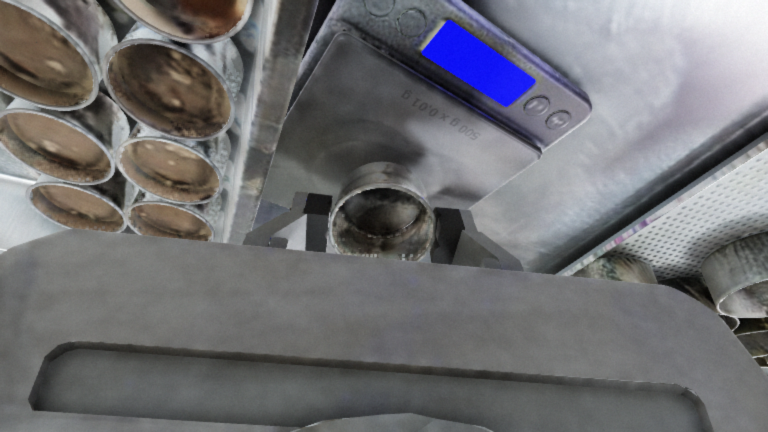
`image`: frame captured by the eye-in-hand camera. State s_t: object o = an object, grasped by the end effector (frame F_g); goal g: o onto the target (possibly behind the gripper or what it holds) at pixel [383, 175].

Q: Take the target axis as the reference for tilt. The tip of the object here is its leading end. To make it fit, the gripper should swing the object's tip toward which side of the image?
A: Right
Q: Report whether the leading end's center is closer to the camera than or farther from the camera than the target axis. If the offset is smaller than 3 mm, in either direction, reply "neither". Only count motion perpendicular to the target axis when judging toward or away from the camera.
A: neither
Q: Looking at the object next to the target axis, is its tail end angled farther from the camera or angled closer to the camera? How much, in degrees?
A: Closer, 20 degrees
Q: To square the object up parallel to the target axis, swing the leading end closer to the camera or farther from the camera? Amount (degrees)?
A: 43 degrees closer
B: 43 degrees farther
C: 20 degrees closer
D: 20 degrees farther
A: C
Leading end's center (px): [382, 200]
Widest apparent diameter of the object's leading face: 88 px
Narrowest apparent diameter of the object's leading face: 75 px
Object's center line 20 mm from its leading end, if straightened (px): [380, 238]
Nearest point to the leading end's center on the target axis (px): [382, 198]
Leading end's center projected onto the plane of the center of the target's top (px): [383, 176]
